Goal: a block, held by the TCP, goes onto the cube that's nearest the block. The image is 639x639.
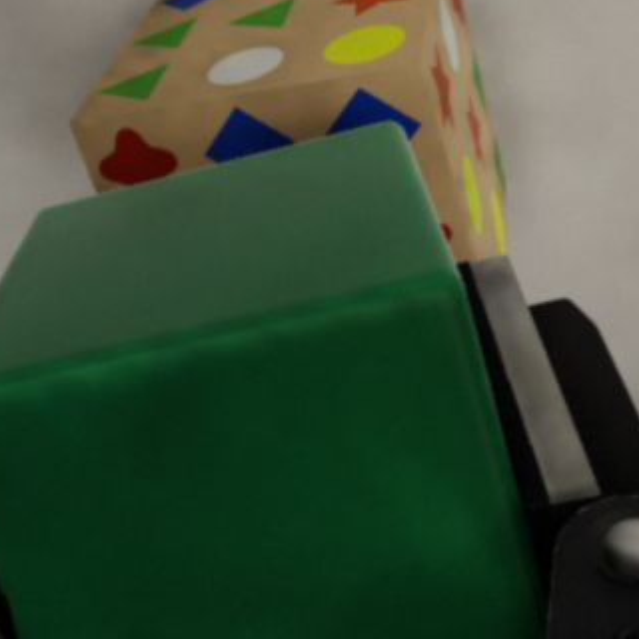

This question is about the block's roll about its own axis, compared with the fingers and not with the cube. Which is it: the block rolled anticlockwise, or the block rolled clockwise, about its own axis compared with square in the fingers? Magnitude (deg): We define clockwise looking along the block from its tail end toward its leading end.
0°
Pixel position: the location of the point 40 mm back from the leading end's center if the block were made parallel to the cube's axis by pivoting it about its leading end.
(190, 577)
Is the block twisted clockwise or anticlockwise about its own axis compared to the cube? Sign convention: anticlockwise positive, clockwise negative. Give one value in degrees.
0
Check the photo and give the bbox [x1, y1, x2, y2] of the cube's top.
[64, 59, 509, 403]
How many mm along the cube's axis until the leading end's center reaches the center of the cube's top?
18.6 mm
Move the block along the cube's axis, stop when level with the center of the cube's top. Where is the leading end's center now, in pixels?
(286, 251)
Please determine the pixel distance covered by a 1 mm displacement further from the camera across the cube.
5.4
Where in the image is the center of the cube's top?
(286, 251)
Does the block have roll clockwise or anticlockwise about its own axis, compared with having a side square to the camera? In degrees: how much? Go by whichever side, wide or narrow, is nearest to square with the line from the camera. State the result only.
Anticlockwise, 17°
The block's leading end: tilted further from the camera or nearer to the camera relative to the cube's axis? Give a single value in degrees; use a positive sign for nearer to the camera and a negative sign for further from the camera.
-15
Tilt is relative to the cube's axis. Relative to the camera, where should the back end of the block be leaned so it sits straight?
Away from the camera
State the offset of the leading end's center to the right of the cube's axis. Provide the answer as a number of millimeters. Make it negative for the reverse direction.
0.0
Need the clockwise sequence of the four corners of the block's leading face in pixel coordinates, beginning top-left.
(33, 207), (399, 114), (488, 453), (140, 525)
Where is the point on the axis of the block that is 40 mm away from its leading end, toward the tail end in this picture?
(258, 515)
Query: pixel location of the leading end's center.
(262, 331)
